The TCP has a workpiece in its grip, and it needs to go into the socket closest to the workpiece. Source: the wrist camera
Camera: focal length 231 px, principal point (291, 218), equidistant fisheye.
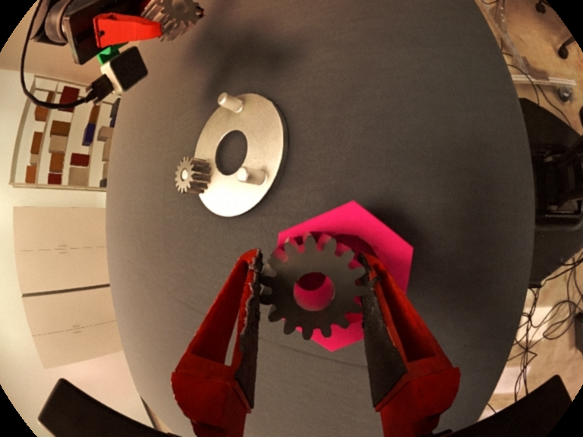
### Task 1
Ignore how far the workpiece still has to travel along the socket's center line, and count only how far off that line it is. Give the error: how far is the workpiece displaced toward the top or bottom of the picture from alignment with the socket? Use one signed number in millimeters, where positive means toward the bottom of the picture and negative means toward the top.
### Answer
-3.4 mm
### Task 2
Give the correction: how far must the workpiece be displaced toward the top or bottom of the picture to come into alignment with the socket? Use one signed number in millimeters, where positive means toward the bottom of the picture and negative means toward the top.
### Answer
+3.4 mm
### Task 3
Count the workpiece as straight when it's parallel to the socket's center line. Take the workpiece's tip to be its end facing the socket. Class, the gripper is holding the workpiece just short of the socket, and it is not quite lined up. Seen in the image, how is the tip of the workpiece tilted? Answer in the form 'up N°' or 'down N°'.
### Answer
up 2.3°
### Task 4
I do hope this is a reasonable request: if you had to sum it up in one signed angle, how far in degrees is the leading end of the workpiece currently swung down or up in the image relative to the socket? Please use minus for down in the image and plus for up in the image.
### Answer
+2.3°
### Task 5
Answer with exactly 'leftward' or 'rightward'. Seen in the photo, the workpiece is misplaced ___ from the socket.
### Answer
leftward
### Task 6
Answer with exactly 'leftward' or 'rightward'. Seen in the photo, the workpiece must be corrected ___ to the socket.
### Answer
rightward
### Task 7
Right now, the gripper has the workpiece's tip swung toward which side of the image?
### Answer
Left
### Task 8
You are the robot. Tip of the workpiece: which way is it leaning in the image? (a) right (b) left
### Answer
b
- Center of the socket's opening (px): (344, 281)
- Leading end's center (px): (310, 275)
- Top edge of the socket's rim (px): (345, 233)
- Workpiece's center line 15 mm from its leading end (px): (312, 284)
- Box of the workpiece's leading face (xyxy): [266, 231, 353, 315]
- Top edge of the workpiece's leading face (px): (310, 231)
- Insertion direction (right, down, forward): [0.08, 0.05, 1.00]
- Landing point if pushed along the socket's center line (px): (310, 275)
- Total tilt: 4.2°
